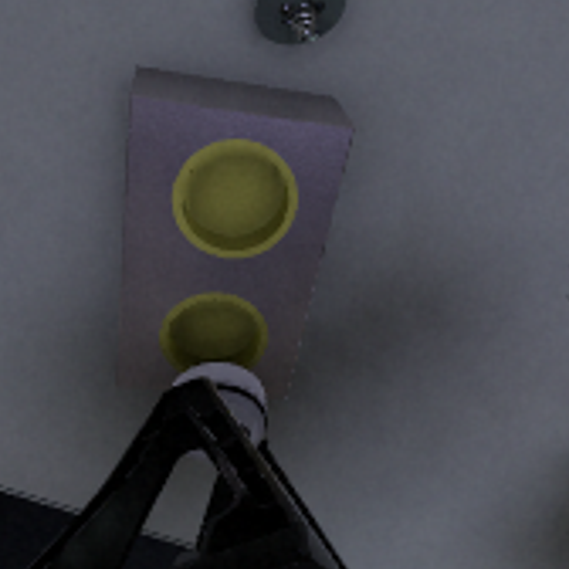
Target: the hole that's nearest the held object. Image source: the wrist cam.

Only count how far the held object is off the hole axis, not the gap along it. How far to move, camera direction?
6.3 mm toward the camera.
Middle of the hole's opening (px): (214, 339)
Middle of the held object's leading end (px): (217, 398)
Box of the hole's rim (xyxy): [167, 299, 260, 375]
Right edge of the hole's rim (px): (260, 336)
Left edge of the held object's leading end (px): (168, 401)
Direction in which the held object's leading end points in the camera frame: [-0.06, -0.61, 0.79]
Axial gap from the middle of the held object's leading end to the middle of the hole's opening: 20.1 mm
